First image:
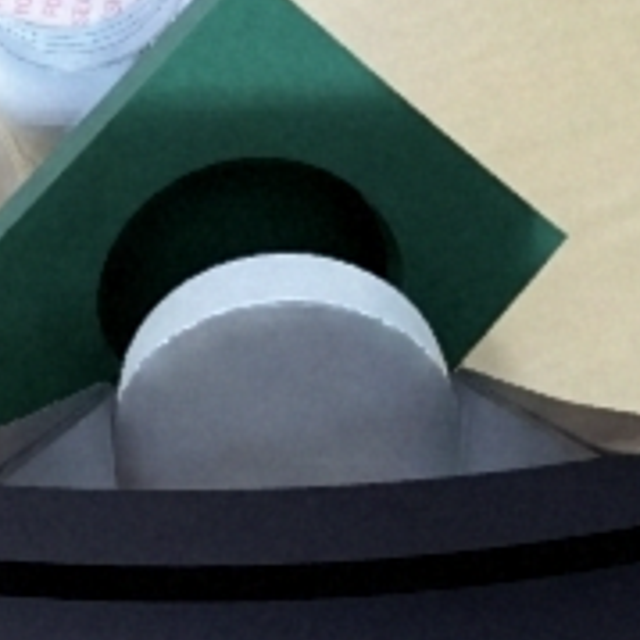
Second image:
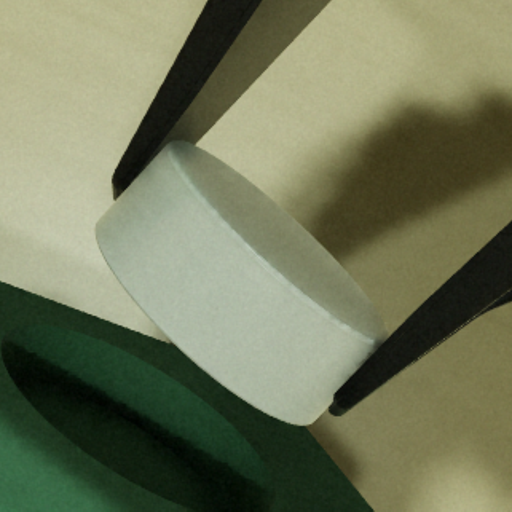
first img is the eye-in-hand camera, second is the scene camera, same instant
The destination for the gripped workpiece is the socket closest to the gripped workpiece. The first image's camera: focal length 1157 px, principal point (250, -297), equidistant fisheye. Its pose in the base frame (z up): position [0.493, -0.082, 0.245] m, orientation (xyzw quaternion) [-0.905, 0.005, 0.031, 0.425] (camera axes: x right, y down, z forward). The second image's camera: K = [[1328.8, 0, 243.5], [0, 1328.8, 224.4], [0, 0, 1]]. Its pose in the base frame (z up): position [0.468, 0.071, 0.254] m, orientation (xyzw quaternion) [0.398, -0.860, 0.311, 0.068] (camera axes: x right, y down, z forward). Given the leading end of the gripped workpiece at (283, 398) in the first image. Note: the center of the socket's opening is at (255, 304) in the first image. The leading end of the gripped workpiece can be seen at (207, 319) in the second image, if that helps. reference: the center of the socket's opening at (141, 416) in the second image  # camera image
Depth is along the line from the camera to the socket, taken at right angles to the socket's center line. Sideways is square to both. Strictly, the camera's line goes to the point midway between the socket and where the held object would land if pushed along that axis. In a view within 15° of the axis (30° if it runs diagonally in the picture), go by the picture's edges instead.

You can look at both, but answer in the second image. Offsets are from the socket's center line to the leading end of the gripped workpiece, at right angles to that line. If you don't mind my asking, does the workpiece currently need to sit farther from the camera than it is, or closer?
closer

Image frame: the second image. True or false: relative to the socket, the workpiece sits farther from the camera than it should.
True

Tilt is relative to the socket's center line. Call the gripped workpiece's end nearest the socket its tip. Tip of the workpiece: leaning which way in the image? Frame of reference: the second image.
Left

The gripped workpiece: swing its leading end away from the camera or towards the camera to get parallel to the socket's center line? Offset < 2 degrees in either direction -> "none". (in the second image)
none
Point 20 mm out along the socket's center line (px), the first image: (282, 353)
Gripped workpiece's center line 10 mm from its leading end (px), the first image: (285, 430)
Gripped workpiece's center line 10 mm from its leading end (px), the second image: (251, 271)
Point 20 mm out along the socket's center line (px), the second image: (212, 304)
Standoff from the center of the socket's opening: 0.0152 m
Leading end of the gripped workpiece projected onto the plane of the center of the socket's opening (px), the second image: (155, 400)
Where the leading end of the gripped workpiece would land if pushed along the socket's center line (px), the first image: (263, 358)
